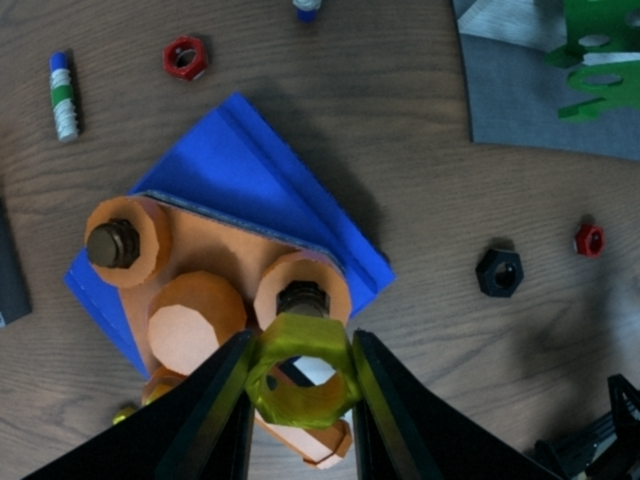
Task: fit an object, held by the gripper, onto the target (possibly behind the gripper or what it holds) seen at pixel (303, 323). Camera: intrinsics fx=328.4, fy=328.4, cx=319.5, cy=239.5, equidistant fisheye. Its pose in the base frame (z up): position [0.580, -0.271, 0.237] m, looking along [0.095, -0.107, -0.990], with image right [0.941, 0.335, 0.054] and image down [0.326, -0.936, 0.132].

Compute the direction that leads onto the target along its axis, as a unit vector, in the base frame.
[0.00, 0.00, -1.00]
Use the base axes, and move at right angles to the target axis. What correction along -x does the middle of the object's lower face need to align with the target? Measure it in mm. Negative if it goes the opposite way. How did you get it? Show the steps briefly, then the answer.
Move right ≈ 0.2 mm, along [0.94, 0.34, 0.00]
Move to the far side ≈ -0.1 mm, along [0.34, -0.94, 0.00]
x: 0.2 × 0.94 + -0.1 × 0.34 = 0.2 mm
=> -0.2
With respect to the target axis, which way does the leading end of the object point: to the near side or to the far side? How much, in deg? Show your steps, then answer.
Leading end at (303, 358)
10 mm back along its center line: (303, 377)
If it were straight, that would be at (304, 375)
The difference has a component of 2.9 px to the far side
At about 3.01 px/mm, that's 2.9 / 3.01 = 1.0 mm
Its tail end leans asin(1.0 / 10) = 6° that way, so its leading end points to the near side
=> near side, 6°
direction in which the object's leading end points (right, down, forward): [-0.03, -0.23, 0.97]
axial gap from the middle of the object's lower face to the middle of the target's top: 28.1 mm
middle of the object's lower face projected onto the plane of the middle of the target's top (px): (303, 323)
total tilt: 6°
